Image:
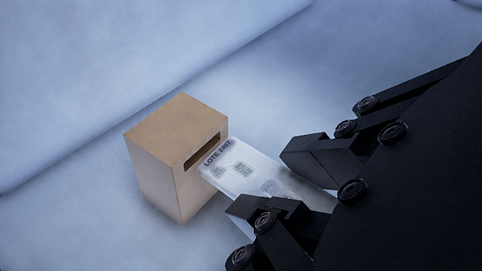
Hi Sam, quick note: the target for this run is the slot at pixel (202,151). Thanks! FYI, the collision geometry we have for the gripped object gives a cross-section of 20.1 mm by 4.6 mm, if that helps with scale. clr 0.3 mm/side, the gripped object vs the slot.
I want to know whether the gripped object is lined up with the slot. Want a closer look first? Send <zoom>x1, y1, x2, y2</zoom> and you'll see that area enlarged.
<zoom>170, 90, 330, 250</zoom>
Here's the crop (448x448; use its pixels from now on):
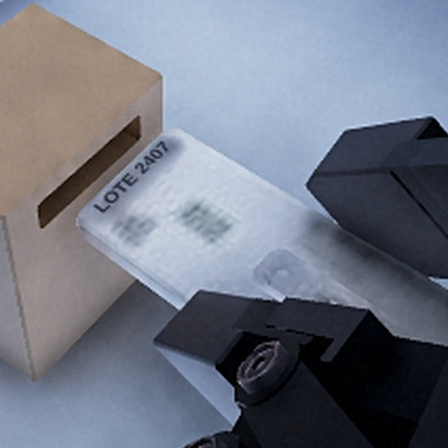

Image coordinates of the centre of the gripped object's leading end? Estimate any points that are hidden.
[125, 178]

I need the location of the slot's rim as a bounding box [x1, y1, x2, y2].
[36, 113, 140, 231]

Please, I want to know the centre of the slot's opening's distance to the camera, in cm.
13.5 cm

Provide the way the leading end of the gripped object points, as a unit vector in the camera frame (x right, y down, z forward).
[-0.71, -0.42, 0.56]

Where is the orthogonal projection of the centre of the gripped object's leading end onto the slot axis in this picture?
[102, 177]

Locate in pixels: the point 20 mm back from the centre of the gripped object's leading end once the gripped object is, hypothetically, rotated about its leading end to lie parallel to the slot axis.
[242, 251]

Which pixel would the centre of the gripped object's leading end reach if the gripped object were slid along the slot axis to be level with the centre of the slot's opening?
[115, 172]

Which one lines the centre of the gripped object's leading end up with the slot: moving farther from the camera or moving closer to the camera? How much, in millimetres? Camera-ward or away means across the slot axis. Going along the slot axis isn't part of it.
7 mm closer

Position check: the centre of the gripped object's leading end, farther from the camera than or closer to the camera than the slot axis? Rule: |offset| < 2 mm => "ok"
farther

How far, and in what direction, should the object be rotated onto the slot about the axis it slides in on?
10 degrees clockwise

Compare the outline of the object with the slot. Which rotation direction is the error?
Counterclockwise

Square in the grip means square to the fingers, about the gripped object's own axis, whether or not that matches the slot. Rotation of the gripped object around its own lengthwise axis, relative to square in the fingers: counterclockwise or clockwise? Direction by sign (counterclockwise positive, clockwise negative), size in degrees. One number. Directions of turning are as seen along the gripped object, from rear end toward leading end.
-1

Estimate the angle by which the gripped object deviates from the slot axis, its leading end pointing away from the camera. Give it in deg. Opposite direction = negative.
11

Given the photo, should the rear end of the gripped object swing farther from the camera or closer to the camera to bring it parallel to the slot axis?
farther
